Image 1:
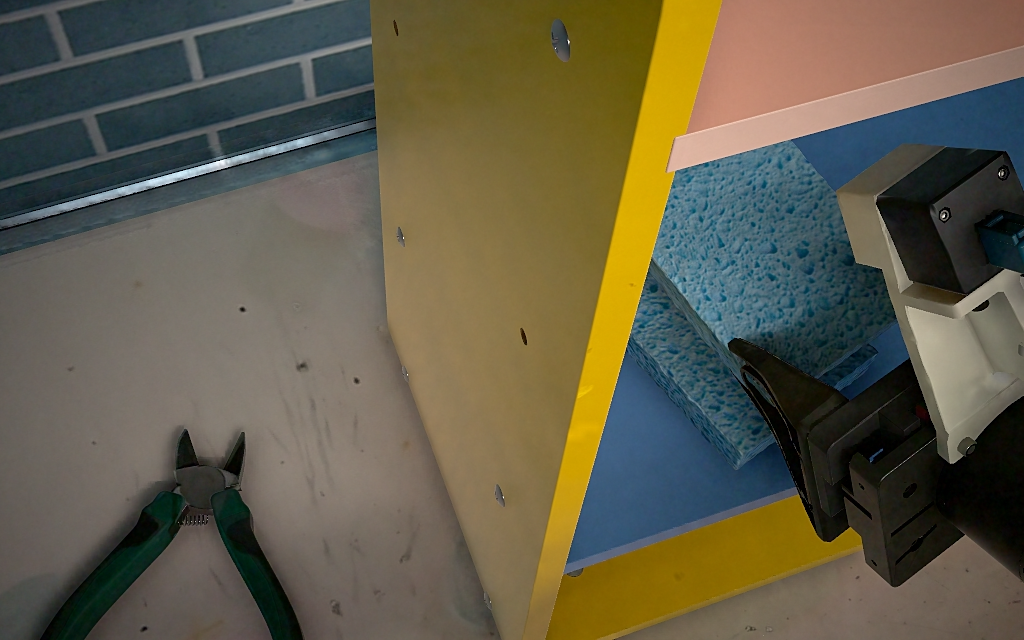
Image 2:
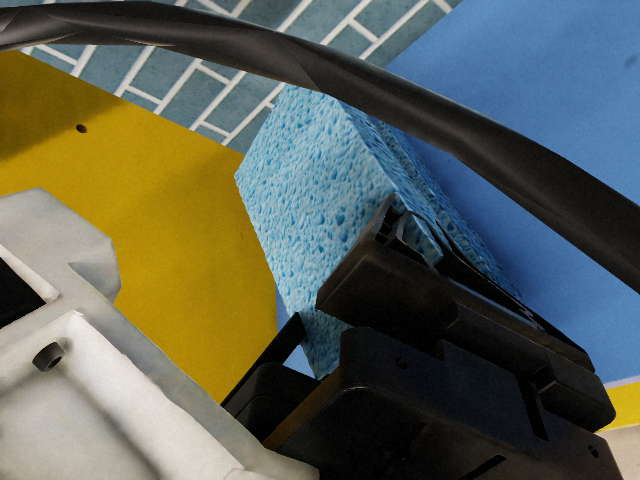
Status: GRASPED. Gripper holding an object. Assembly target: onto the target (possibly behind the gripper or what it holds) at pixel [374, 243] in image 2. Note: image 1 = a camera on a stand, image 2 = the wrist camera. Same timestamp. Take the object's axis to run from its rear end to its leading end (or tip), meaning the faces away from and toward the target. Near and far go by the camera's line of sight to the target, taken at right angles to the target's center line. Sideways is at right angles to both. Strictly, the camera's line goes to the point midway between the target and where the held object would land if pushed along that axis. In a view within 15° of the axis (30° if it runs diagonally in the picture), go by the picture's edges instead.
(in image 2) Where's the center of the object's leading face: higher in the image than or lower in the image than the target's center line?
Higher

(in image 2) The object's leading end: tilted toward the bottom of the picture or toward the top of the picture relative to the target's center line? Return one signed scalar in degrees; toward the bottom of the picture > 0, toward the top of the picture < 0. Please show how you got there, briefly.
Leading end at (335, 209)
10 mm back along its center line: (316, 206)
If it were straight, that would be at (317, 202)
The difference has a component of 4.4 px toward the bottom of the picture
At about 2.42 px/mm, that's 4.4 / 2.42 = 1.8 mm
Its rear end leans asin(1.8 / 10) = 10° that way, so its leading end points toward the top of the picture
Final answer: -10

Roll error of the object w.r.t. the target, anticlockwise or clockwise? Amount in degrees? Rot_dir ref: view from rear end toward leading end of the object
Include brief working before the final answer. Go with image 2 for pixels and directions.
Across its leading end, its midline runs from (293, 266) to (386, 141)
Matched to the target, that would run from (293, 268) to (385, 139)
So it's rolled about 2° clockwise
Final answer: Clockwise, 2°

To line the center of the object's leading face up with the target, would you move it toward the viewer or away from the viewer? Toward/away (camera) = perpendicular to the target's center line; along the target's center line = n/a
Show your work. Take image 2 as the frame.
Image 2: leading end at (335, 209), target at (374, 243)
Image 1: leading end at (743, 245), target at (711, 299)
Let g be the gap along the axis, d the offset away from image 2's camera, and s the offset downward in image 2
s ≈ -7.4 mm
In image 2 it looks 20.6 mm out along the axis: 0.72 g + 0.7 d + 0.02 s = 20.6
In image 1 it looks 4.5 mm across the axis (right is positive): -1.0 d - 0.02 s = 4.5
Solving: g = 33.0 mm, d = -4.4 mm
Final answer: Away
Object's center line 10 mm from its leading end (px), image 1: (747, 235)
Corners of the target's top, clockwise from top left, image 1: (548, 246), (683, 159), (879, 353), (742, 457)
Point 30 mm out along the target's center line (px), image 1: (725, 260)
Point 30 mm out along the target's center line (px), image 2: (328, 225)
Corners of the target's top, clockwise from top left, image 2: (380, 114), (503, 288), (366, 400), (293, 215)
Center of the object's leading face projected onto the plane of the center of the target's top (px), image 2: (386, 231)
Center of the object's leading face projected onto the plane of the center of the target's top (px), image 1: (726, 288)

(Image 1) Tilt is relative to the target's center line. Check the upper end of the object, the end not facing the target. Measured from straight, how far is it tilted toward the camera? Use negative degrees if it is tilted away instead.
10°

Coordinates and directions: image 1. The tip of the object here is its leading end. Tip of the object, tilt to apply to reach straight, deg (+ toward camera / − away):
10°
